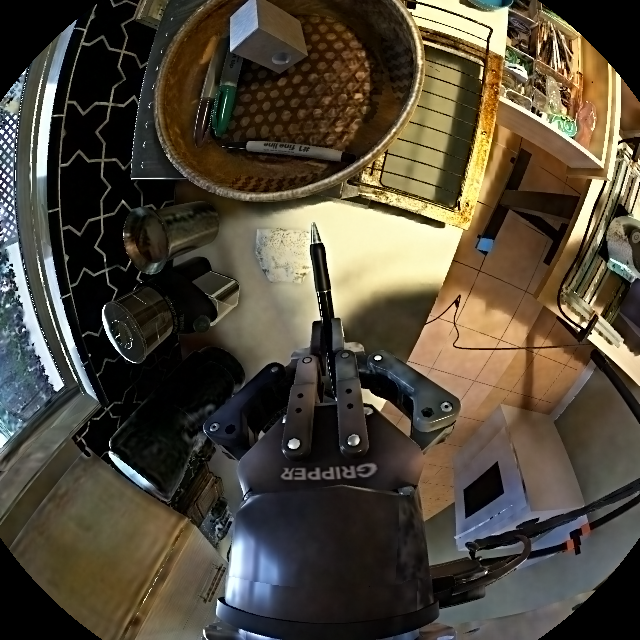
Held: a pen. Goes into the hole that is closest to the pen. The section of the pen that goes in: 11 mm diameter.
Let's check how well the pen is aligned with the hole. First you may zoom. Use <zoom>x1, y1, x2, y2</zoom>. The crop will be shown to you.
<zoom>120, 0, 480, 360</zoom>
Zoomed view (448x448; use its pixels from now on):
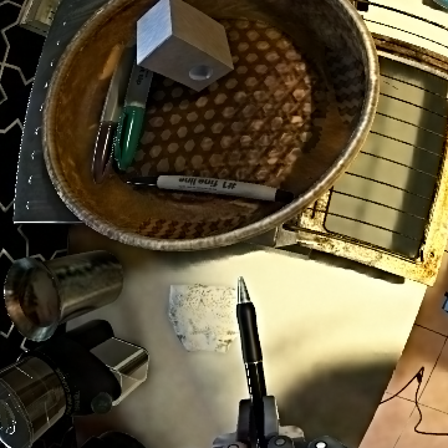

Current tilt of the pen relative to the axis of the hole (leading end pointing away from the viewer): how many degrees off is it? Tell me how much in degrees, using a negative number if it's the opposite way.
-5

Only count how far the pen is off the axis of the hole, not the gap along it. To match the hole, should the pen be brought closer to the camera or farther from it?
Closer

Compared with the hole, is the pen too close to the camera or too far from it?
Too far

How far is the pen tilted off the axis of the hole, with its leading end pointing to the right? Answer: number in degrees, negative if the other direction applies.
0

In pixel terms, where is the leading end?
[240, 276]

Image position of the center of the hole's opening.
[200, 72]

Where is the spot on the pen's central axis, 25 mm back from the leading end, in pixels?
[247, 320]

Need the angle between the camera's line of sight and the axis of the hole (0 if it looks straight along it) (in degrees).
44°

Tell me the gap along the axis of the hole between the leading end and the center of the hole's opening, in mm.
154.0 mm

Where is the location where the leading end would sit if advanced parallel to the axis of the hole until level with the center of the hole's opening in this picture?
[208, 74]

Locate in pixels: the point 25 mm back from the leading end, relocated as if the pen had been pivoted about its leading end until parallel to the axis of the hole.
[247, 320]
